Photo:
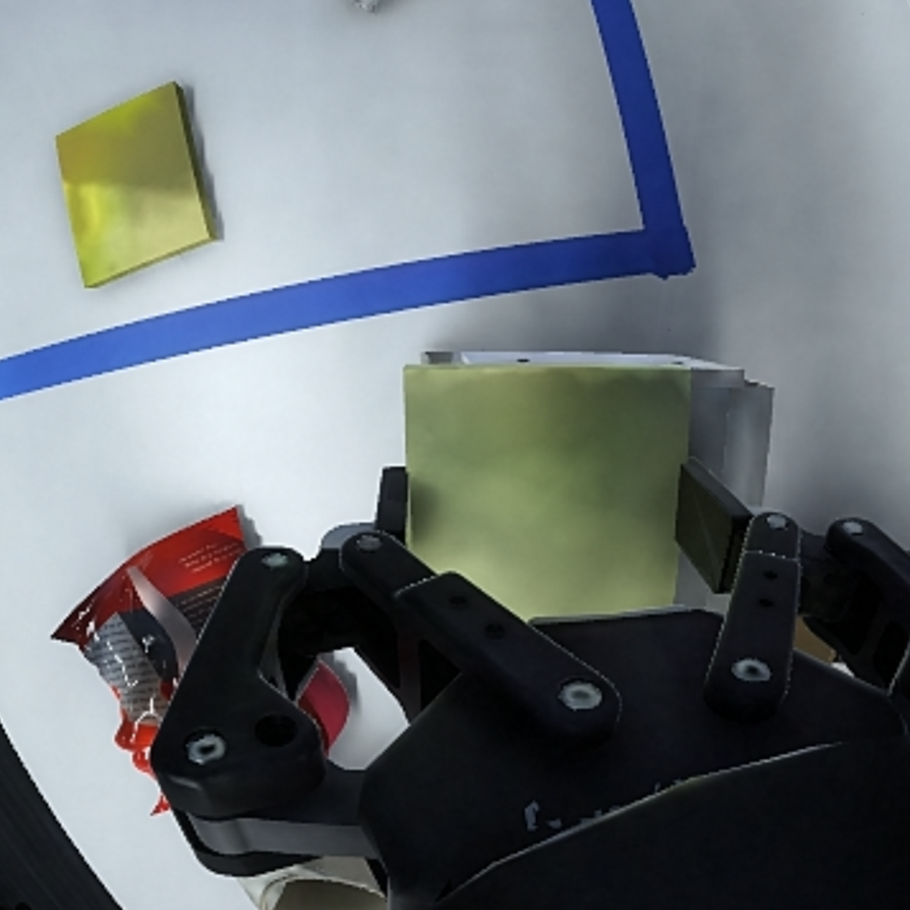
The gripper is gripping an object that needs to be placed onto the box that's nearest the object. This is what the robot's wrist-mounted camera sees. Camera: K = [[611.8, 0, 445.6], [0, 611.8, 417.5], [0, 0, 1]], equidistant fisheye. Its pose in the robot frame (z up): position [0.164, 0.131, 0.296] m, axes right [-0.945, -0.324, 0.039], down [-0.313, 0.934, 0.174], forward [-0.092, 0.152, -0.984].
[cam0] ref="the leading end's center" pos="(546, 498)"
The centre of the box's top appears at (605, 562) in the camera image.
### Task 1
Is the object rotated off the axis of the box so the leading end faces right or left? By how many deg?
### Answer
Right, 1°

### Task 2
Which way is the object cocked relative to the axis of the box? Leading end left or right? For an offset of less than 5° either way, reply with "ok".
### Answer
ok

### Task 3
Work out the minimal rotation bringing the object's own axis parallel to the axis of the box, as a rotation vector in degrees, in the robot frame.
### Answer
[0, -1, 0]

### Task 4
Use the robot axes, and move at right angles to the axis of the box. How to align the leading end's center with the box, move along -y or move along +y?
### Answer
+y

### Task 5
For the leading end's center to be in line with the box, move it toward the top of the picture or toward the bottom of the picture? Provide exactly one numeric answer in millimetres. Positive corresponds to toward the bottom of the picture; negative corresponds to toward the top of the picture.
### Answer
22.7

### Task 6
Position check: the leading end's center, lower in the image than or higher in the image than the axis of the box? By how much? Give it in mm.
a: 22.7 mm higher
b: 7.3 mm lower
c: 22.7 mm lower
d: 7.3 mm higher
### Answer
a

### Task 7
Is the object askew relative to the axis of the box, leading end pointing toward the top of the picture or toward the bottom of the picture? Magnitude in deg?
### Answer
0°

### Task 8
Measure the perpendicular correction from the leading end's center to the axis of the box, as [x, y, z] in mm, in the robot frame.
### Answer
[-26.9, 14.8, 0.0]

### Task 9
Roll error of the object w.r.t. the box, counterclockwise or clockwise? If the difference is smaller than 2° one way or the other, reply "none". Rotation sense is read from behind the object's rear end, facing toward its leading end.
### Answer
none

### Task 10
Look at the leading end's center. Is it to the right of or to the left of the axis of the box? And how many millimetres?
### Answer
Left, 20.7 mm

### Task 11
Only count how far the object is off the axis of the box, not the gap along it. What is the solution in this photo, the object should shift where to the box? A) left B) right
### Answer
B

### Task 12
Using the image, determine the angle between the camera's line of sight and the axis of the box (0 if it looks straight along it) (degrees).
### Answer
29°

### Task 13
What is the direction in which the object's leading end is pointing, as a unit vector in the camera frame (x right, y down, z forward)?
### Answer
[-0.03, -0.17, 0.98]

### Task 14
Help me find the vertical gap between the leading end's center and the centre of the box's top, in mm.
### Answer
4.5 mm

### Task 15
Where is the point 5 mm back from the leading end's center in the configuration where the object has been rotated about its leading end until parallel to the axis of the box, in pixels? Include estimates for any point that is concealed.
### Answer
(549, 503)

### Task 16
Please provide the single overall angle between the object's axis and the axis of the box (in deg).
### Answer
1°
